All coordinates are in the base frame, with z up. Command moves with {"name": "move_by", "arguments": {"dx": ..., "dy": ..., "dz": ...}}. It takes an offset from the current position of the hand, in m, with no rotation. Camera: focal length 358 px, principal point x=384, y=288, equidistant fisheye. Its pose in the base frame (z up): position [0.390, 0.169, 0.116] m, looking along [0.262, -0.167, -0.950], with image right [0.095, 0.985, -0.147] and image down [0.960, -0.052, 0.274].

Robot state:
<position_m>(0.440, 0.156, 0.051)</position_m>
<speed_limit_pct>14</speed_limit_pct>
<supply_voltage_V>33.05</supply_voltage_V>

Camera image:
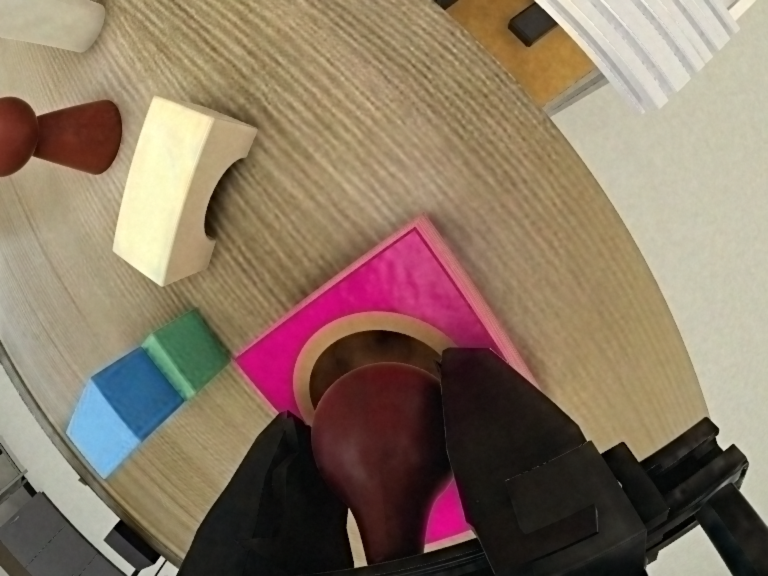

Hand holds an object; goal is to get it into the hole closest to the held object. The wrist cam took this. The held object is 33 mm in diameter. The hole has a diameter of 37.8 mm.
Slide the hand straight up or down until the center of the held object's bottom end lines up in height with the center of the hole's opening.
{"name": "move_by", "arguments": {"dx": 0.000, "dy": 0.000, "dz": -0.004}}

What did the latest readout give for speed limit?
14%
